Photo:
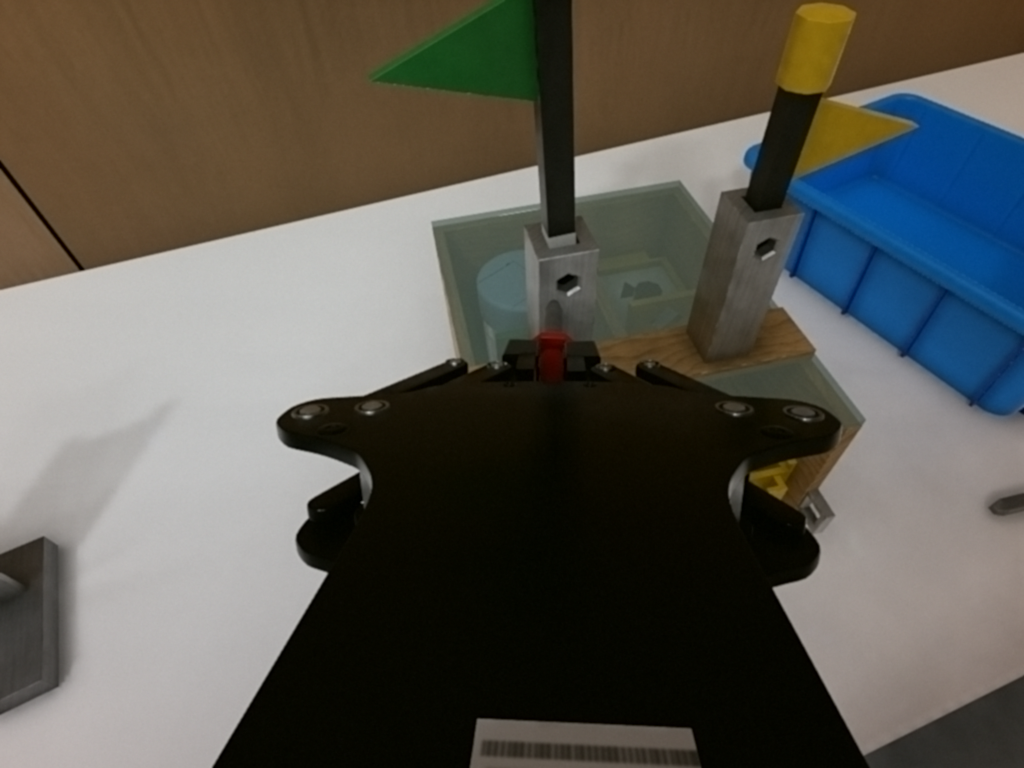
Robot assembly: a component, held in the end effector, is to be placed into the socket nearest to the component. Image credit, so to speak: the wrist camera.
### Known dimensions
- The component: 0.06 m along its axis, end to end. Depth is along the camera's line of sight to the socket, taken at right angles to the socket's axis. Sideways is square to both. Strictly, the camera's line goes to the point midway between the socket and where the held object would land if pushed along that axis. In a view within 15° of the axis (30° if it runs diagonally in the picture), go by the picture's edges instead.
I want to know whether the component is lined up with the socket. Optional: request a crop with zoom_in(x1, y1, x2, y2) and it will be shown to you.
zoom_in(500, 260, 620, 380)
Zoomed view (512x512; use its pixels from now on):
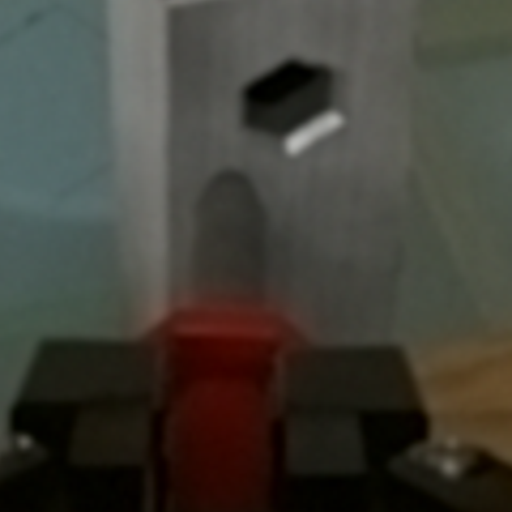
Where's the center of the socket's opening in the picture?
(290, 105)
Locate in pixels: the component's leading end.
(230, 184)
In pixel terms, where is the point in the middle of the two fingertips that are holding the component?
(221, 436)
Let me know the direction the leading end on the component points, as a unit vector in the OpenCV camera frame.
[0.07, -0.65, 0.75]
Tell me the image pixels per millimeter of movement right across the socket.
13.1
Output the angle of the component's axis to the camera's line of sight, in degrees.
33
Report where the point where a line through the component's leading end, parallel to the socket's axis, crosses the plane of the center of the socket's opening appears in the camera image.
(217, 153)
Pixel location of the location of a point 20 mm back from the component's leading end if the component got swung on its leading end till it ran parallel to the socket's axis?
(301, 365)
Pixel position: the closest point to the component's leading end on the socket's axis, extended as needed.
(304, 136)
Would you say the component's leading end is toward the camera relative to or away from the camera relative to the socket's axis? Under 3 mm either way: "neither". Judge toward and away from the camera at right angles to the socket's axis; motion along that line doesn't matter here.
neither
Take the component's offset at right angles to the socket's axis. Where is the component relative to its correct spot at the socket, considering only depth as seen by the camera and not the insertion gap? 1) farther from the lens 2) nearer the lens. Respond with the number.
1
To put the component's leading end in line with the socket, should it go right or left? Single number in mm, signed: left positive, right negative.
-6.6
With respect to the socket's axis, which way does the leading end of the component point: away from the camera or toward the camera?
away
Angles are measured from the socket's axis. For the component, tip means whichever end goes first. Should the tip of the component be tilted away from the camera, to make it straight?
No
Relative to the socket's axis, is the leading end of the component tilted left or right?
right
